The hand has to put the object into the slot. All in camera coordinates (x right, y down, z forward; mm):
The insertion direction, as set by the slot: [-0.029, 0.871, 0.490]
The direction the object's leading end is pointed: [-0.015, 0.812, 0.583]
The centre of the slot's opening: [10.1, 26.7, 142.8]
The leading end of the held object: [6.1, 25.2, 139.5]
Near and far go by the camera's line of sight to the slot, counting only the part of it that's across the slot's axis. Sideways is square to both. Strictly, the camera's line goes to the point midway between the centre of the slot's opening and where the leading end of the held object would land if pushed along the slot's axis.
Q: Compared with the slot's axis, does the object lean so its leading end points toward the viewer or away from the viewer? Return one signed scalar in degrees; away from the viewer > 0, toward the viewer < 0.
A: 6
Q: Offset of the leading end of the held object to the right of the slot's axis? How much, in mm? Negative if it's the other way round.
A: -3.9
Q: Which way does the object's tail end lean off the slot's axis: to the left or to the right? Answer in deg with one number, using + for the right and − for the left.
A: 0
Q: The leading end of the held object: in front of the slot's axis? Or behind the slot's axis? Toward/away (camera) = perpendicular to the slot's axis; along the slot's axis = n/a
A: in front
